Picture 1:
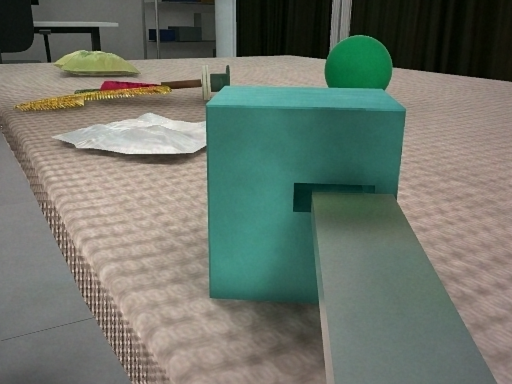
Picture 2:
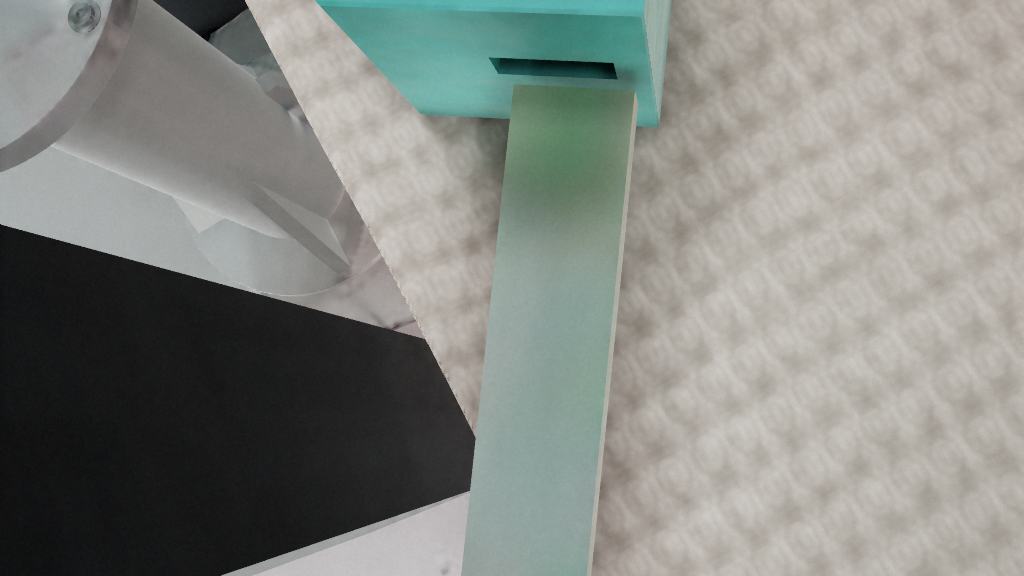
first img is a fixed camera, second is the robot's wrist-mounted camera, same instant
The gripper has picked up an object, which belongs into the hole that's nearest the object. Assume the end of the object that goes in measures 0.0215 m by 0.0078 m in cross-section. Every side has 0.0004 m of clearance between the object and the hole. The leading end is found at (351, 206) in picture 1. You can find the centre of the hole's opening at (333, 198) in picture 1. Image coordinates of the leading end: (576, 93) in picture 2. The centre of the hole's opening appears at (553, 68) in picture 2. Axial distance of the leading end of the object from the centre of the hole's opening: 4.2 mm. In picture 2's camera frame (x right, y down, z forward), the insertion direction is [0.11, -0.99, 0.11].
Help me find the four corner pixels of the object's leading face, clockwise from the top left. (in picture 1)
(312, 191), (393, 193), (390, 220), (310, 218)
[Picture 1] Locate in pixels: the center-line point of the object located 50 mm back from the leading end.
(381, 304)
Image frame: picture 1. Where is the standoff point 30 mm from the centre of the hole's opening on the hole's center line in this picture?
(342, 243)
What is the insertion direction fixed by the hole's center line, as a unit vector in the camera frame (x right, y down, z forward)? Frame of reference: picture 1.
[0.07, -0.32, 0.94]
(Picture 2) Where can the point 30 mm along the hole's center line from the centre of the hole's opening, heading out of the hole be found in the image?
(535, 232)
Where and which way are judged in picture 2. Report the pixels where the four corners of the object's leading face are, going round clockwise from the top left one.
(513, 84), (635, 88), (638, 102), (521, 97)
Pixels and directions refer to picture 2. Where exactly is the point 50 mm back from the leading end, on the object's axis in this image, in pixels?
(548, 373)
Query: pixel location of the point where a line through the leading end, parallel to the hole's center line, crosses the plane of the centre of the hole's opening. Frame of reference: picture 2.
(579, 70)
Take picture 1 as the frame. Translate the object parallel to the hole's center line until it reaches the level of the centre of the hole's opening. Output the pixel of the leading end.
(349, 201)
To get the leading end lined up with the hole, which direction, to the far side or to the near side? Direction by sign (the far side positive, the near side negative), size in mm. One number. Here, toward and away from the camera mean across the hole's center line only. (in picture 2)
0.2
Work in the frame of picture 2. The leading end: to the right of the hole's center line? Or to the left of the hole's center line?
right
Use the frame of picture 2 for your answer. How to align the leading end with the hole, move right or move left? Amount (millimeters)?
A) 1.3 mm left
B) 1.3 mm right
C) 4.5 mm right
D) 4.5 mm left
D
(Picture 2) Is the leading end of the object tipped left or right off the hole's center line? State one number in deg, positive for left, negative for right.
0
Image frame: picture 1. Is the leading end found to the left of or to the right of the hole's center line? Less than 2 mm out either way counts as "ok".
right
